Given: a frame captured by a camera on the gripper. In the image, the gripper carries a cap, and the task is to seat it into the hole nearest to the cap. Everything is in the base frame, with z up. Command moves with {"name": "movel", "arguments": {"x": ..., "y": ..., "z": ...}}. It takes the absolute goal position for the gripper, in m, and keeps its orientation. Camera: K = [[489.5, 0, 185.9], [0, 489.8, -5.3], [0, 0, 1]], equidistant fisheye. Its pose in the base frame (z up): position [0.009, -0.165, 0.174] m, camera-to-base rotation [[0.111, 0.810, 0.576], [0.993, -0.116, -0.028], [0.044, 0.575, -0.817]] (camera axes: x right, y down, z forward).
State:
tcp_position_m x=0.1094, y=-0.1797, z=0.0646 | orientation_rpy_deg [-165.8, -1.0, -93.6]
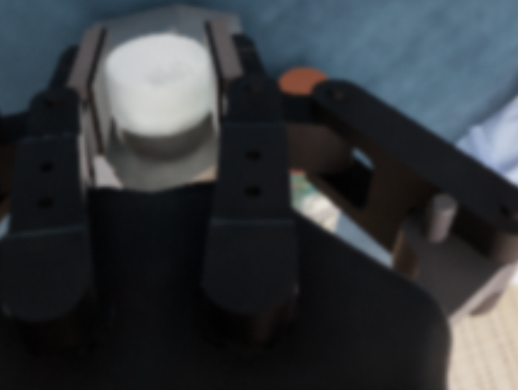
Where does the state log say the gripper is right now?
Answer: x=0.1094, y=-0.1797, z=0.0646
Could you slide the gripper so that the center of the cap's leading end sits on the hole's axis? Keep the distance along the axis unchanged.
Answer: {"name": "movel", "arguments": {"x": 0.1095, "y": -0.1799, "z": 0.0649}}
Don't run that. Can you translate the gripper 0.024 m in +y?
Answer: {"name": "movel", "arguments": {"x": 0.1094, "y": -0.1557, "z": 0.0646}}
